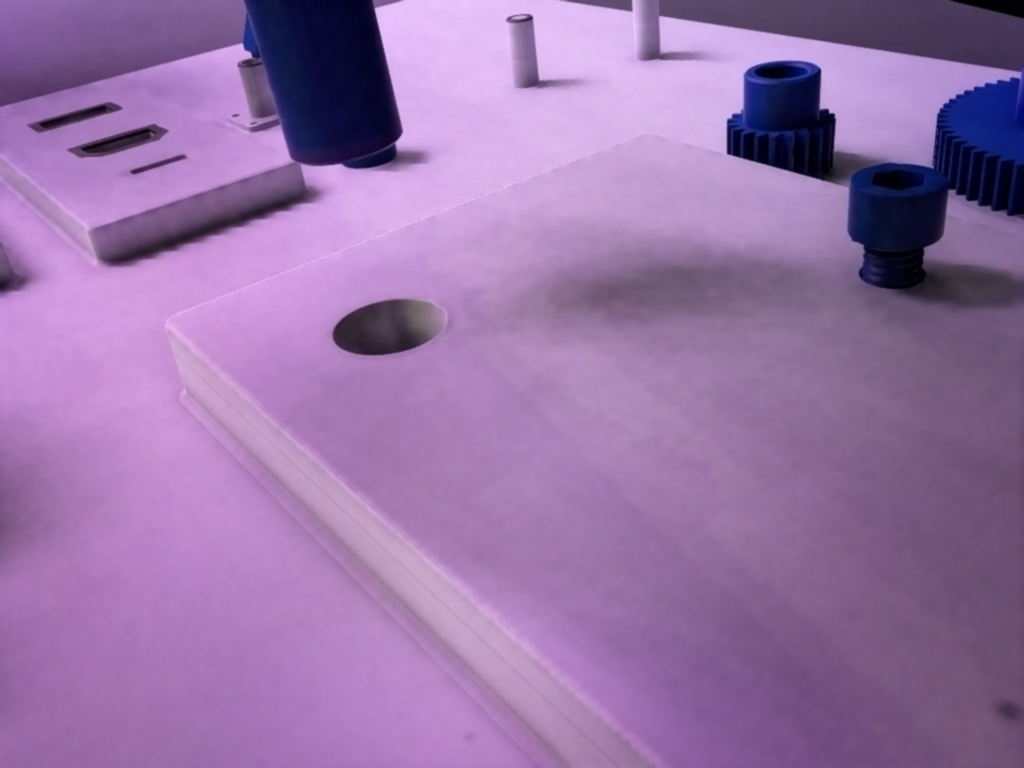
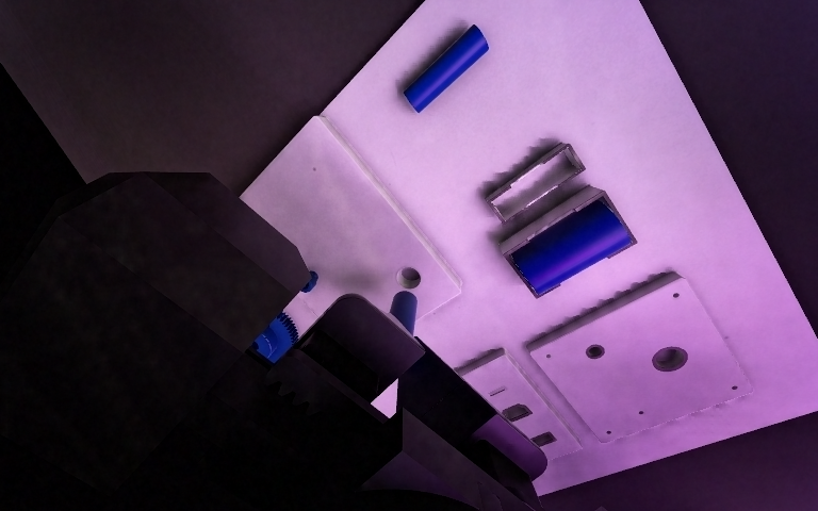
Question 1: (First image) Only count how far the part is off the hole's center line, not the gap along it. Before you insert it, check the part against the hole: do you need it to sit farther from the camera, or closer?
Closer
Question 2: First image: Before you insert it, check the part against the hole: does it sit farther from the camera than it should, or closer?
Farther
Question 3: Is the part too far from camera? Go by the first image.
Yes
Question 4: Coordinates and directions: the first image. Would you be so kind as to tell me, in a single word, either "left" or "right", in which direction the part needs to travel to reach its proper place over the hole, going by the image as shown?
right
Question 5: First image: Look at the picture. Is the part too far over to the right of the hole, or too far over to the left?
left
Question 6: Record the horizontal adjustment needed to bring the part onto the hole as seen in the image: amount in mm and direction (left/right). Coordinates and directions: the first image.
1 mm right
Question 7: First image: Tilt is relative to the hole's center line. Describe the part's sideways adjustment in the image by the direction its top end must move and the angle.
Right, 3.1°
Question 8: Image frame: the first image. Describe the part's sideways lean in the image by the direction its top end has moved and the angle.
Left, 3.1°
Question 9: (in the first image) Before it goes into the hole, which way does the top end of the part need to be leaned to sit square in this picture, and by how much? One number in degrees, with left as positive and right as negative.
-3.1°
